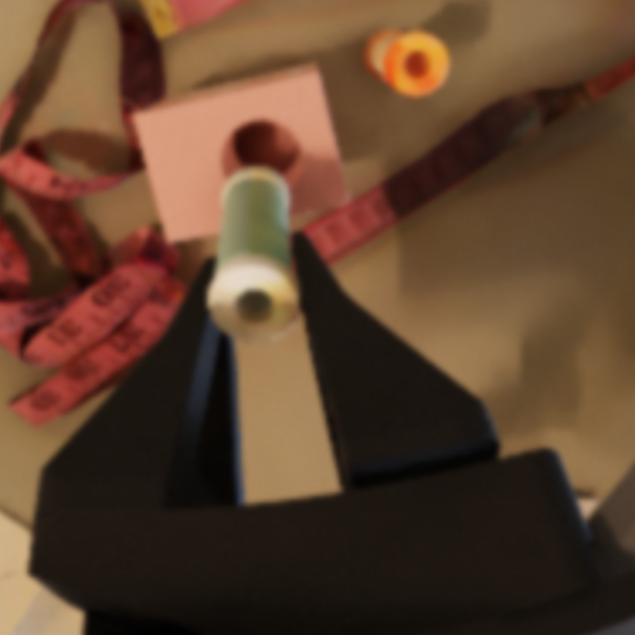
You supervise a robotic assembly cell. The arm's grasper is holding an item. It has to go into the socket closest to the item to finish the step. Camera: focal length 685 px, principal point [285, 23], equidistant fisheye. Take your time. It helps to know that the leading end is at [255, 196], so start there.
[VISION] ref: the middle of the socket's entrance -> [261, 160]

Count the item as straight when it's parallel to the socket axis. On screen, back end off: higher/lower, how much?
Lower, 9°
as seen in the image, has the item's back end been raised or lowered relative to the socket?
it's been lowered.
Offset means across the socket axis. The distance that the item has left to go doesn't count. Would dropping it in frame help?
No
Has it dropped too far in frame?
Yes
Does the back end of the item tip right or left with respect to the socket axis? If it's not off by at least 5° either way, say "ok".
ok
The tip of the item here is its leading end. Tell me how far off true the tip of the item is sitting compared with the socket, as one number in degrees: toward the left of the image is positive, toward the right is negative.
3°
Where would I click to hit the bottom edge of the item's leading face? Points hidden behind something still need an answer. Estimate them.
[256, 226]
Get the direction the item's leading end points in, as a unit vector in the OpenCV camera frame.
[-0.03, -0.14, 0.99]
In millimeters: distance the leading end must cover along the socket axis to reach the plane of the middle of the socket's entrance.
Unclear from nearly end-on: roughly 0 to 19 mm. A side view would help.
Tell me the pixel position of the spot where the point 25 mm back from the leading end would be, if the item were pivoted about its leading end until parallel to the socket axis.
[248, 221]
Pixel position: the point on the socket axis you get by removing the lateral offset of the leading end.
[258, 169]
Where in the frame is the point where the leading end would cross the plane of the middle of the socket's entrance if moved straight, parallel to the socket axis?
[258, 185]
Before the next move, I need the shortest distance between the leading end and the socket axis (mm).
7.5 mm
